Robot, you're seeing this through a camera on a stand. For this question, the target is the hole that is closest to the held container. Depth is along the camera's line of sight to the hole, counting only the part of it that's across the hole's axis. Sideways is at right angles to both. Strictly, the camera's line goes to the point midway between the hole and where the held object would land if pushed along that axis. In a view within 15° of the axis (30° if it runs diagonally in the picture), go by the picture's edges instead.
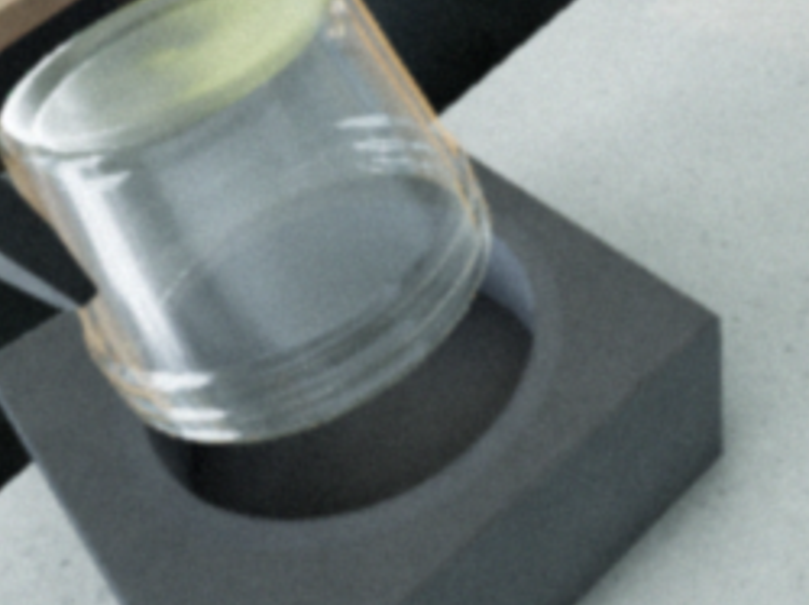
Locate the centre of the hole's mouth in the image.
[340, 336]
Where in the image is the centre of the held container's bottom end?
[311, 288]
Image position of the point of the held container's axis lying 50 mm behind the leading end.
[205, 101]
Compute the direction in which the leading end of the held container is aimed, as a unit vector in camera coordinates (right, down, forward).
[0.28, 0.79, 0.54]
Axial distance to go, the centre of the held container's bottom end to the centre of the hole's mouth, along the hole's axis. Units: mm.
8.4 mm
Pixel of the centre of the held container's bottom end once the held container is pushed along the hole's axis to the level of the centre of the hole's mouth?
[322, 314]
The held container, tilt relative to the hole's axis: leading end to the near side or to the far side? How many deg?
Near side, 8°
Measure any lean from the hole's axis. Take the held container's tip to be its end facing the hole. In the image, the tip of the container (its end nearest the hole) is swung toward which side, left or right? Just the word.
right
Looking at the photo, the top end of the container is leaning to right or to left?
left
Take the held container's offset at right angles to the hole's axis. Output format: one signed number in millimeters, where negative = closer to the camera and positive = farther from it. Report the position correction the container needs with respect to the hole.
-8.7
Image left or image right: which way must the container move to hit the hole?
Image right
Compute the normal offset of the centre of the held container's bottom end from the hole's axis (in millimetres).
8.9 mm
